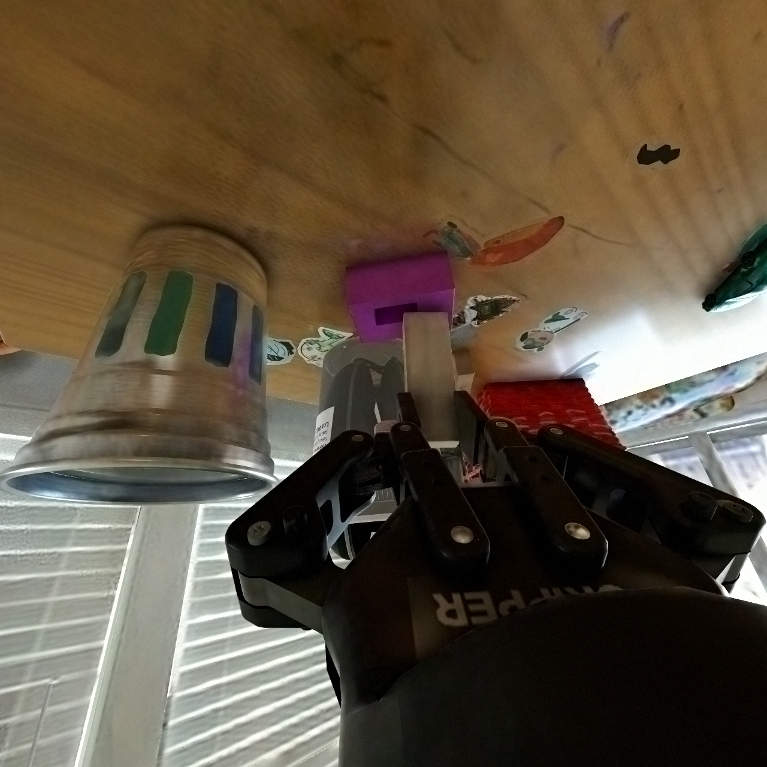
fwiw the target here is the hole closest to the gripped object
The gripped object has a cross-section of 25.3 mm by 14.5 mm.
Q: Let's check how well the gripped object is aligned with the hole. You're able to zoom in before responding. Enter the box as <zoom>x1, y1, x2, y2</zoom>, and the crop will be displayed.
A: <zoom>340, 240, 580, 480</zoom>
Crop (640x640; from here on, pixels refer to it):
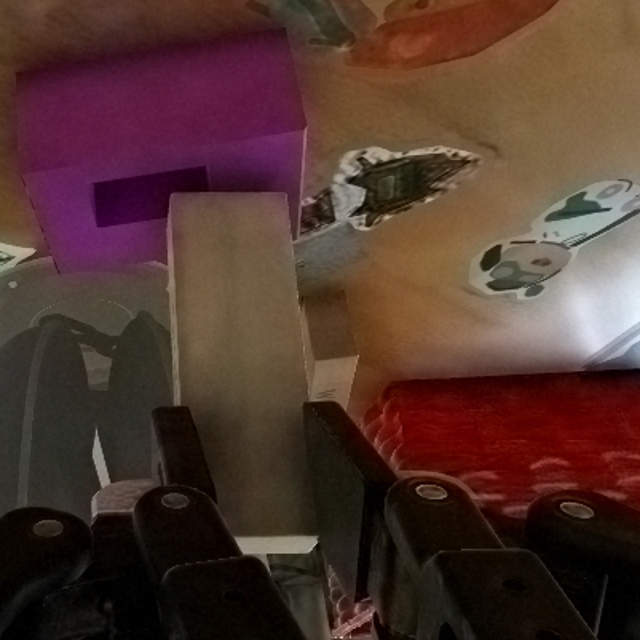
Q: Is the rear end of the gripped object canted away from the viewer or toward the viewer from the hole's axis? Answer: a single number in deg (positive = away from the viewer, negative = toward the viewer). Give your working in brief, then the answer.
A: If it were straight, the gripped object would be seen about 54° from end-on
It's seen about 55° from end-on
Its rear end leans 55 - 54 = 1° away from the viewer, so its leading end points toward the viewer
So: 1
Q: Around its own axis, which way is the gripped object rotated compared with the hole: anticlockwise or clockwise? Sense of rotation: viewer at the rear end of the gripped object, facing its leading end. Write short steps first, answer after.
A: Across its leading end, its midline runs from (168, 211) to (280, 210)
Matched to the hole, that would run from (168, 216) to (281, 205)
So it's rolled about 9° clockwise
So: Clockwise
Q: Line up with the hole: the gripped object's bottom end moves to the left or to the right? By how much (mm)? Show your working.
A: Leading end at (224, 210), hole at (150, 198)
Gap along the axis ≈ 4.6 mm
Pushed straight in, it lands at (221, 194)
Its miss has a component of 71.1 px to the right
Scale that way ≈ 4.45 px/mm
Offset = 71.1 / 4.45 = 16.0 mm
So: 16.0 mm left
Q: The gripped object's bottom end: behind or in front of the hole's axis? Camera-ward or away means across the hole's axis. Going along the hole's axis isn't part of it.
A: Behind
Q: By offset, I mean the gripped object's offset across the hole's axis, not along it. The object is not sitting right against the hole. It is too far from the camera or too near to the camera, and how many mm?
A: Too far from the camera, by 2.6 mm.
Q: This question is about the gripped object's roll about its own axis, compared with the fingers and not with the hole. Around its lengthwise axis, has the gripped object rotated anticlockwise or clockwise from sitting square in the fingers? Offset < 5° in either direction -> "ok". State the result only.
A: ok
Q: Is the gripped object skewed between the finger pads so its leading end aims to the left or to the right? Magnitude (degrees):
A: 1° right
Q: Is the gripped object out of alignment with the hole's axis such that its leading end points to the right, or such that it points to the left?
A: Right
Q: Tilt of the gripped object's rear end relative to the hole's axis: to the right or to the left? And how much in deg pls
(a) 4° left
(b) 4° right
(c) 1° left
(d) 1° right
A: a
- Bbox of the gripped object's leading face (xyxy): [166, 190, 286, 229]
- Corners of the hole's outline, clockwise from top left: (84, 184), (209, 165), (212, 210), (97, 228)
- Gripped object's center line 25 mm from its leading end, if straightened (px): (239, 307)
